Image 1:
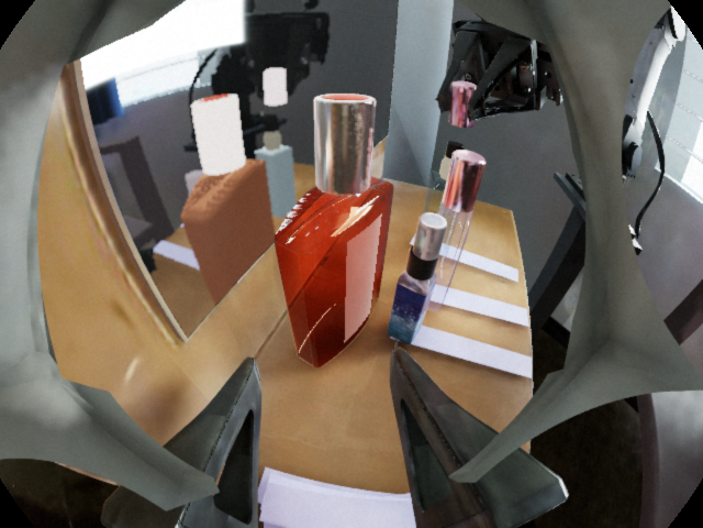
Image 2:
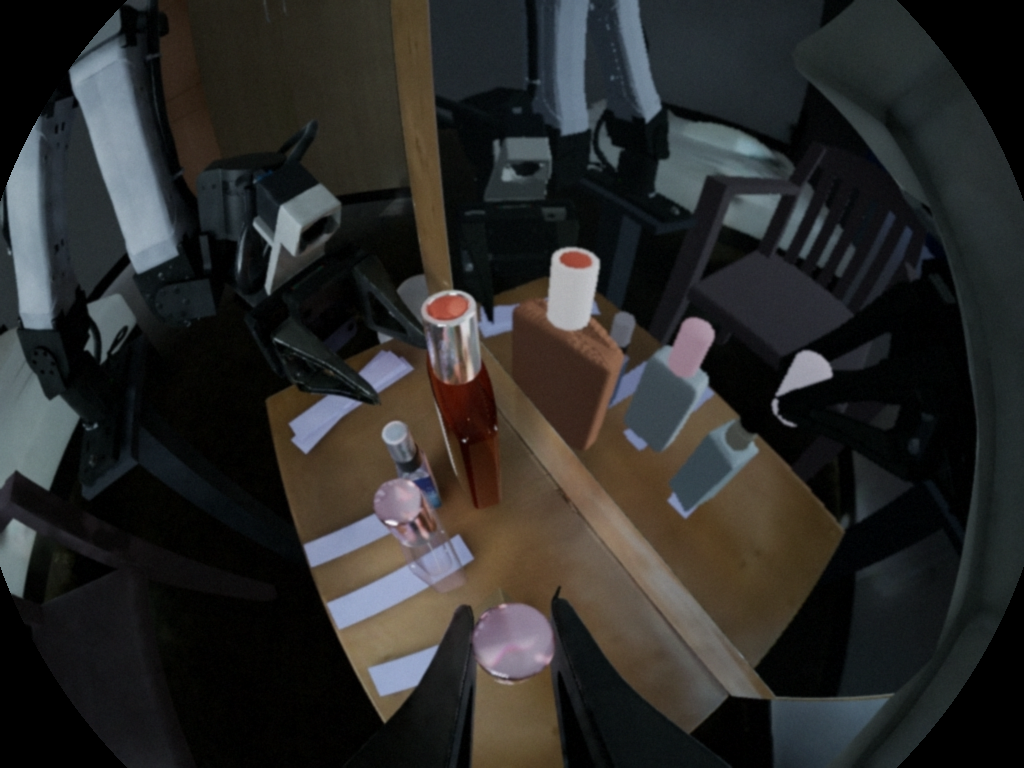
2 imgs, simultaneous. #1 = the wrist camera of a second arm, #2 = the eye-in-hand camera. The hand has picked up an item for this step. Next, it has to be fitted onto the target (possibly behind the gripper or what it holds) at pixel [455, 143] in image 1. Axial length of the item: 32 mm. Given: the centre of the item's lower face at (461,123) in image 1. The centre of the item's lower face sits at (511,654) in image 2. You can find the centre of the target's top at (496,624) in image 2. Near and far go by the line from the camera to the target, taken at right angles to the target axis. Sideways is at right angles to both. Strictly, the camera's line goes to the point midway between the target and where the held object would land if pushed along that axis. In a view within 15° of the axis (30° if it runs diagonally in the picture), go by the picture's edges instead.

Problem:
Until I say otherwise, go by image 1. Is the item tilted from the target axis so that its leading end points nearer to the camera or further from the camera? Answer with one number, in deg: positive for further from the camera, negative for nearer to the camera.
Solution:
+7
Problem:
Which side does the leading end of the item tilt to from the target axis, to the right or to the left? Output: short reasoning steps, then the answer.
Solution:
Leading end at (461,123)
30 mm back along its center line: (464,84)
If it were straight, that would be at (468,84)
The difference has a component of 4.0 px to the left
At about 1.43 px/mm, that's 4.0 / 1.43 = 2.8 mm
Its tail end leans asin(2.8 / 30) = 5° that way, so its leading end points to the right
=> right
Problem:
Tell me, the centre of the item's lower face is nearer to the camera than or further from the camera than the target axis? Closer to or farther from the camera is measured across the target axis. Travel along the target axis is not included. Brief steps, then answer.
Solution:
Leading end at (461,123), target at (455,143)
Gap along the axis ≈ 13.7 mm
Pushed straight on, it lands at (458,140)
Its miss has a component of 3.4 px further from the camera
Scale that way ≈ 0.31 px/mm
Offset = 3.4 / 0.31 = 11.0 mm
=> further
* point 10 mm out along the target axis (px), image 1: (458,130)
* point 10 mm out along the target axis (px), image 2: (495,623)
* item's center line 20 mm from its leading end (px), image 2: (512,646)
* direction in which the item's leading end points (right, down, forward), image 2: [-0.02, 0.74, 0.67]
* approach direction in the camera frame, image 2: [-0.01, 0.62, 0.78]
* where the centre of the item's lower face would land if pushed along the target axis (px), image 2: (511,652)
